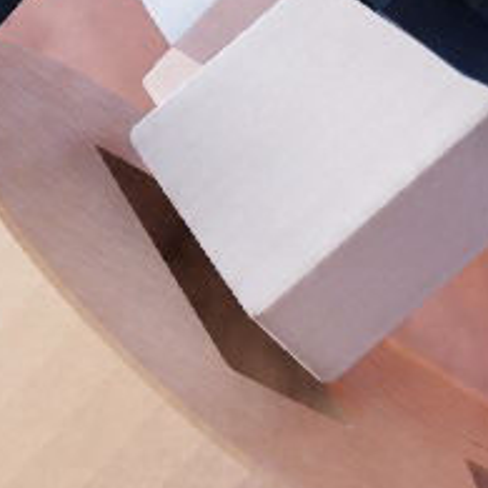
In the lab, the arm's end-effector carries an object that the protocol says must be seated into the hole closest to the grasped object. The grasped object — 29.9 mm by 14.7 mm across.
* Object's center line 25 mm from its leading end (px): (418, 87)

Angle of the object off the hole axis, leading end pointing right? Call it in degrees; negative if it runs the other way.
-6

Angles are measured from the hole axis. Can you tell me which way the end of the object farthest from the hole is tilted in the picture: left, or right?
Right

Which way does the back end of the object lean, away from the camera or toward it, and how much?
Away from the camera, 9 degrees.
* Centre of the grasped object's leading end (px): (222, 257)

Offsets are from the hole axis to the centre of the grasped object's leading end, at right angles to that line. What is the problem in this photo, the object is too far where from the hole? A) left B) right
A
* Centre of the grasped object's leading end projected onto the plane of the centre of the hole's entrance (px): (205, 275)

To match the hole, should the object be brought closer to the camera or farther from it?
Farther

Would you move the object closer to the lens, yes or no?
No
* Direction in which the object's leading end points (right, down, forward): [-0.76, 0.65, -0.04]
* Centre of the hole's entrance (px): (219, 282)
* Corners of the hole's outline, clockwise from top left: (91, 141), (212, 210), (356, 431), (229, 368)
